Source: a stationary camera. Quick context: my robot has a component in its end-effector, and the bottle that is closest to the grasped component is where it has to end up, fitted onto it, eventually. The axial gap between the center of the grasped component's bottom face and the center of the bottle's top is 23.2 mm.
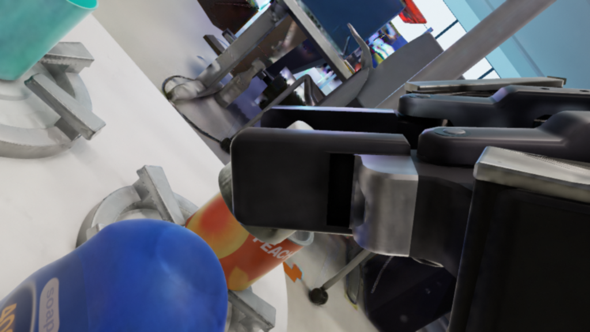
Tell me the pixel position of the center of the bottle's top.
(205, 267)

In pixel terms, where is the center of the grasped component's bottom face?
(252, 204)

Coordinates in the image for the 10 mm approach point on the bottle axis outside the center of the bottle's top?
(230, 248)

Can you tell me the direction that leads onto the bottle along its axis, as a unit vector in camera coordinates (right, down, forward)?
[-0.75, 0.59, 0.28]

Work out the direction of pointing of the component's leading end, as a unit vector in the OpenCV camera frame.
[-0.75, 0.59, 0.30]

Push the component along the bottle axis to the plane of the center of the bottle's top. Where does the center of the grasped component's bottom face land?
(193, 250)

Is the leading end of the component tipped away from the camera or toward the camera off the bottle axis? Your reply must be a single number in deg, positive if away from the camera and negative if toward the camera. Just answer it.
1

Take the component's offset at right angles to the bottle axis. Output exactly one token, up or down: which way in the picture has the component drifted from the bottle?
up
